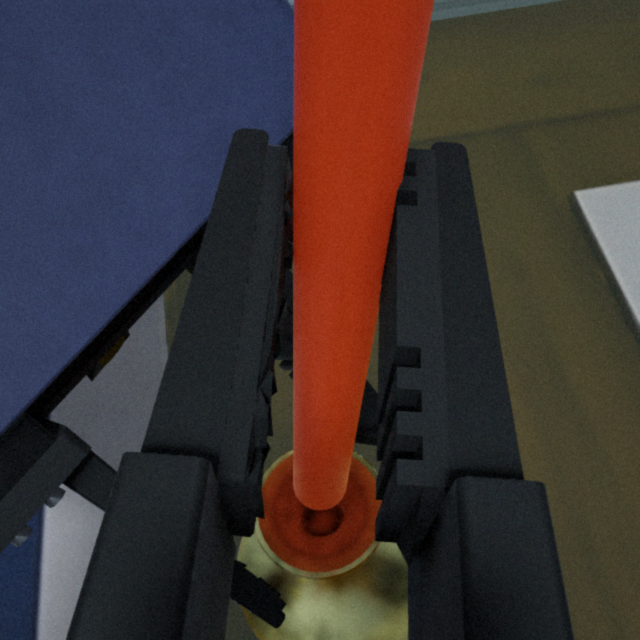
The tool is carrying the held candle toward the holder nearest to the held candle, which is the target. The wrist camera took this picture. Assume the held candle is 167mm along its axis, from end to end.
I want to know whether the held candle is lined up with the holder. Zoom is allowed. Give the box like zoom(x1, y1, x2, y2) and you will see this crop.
zoom(190, 370, 450, 630)
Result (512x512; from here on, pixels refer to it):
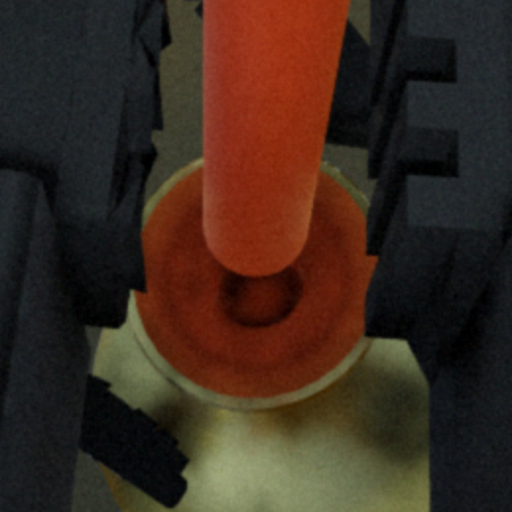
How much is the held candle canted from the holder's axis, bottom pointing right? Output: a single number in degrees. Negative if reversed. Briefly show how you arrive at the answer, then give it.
Bottom at [255, 227]
30 mm back along its center line: [265, 116]
If it were straight, that would be at [233, 122]
The difference has a component of 32.4 px right
At about 10.9 px/mm, that's 32.4 / 10.9 = 3.0 mm
Its back end leans asin(3.0 / 30) = 6° that way, so its bottom points left
Answer: -6
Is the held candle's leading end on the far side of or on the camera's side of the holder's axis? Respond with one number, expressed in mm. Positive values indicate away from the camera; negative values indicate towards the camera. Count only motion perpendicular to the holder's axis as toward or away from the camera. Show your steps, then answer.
Bottom at [255, 227], holder at [255, 269]
Gap along the axis ≈ 26.9 mm
Pushed straight in, it lands at [269, 295]
Its miss has a component of 28.5 px towards the camera
Scale that way ≈ 7.73 px/mm
Offset = 28.5 / 7.73 = 3.7 mm
Answer: -3.7
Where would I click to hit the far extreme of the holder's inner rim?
[231, 159]
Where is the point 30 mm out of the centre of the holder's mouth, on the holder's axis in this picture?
[237, 189]
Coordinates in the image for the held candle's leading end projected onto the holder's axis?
[239, 198]
